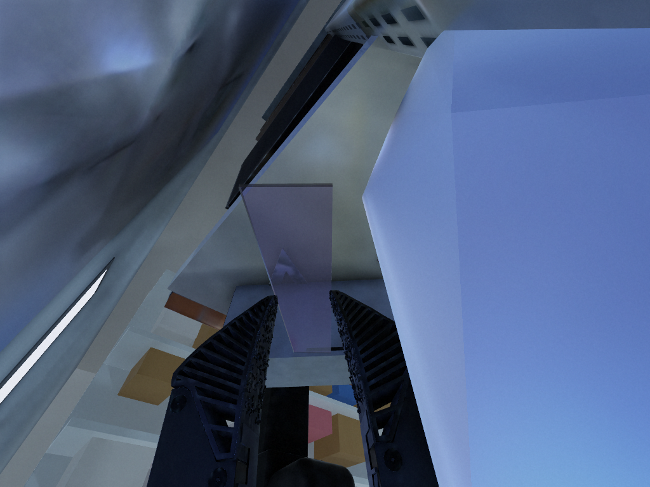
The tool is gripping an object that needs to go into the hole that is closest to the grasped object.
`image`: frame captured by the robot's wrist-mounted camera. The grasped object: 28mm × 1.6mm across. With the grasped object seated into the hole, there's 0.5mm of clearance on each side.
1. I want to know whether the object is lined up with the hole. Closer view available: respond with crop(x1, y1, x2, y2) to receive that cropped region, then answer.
crop(220, 220, 400, 400)
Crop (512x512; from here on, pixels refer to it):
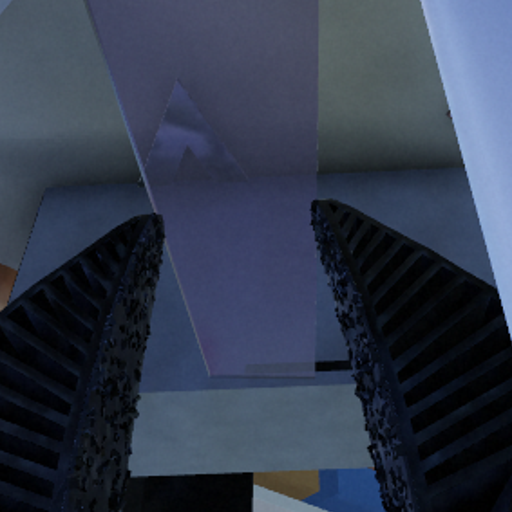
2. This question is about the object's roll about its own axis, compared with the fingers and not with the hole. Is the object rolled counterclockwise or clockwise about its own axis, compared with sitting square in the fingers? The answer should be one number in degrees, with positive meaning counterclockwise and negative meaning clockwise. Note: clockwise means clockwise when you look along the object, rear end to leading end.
-6
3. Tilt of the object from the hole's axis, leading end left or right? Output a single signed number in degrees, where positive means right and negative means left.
-1
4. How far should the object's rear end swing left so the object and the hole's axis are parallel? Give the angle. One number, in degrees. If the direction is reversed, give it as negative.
+1
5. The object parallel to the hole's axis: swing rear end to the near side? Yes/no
no
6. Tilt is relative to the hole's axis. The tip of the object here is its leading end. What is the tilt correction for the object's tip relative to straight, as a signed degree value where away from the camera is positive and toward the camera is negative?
-13°
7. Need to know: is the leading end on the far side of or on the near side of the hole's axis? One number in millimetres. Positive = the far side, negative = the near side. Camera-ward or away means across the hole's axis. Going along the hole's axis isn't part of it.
-2.5
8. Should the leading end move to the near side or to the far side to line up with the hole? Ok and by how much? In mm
far side, 2.5 mm
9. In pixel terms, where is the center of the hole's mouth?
[306, 366]
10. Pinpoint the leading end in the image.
[262, 375]
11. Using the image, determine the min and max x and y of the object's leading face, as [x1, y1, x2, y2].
[209, 372, 315, 379]
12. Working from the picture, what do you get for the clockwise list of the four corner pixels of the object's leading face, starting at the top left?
[210, 372], [315, 373], [315, 379], [209, 378]
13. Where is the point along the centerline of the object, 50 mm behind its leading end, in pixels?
[251, 303]
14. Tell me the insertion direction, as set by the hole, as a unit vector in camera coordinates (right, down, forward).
[0.05, 0.79, 0.62]
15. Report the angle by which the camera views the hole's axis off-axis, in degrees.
31 deg
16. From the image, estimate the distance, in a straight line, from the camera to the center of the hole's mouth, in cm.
22.6 cm
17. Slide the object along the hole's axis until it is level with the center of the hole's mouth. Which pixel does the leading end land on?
[263, 381]
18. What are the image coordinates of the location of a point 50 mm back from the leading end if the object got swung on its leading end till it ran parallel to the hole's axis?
[244, 257]
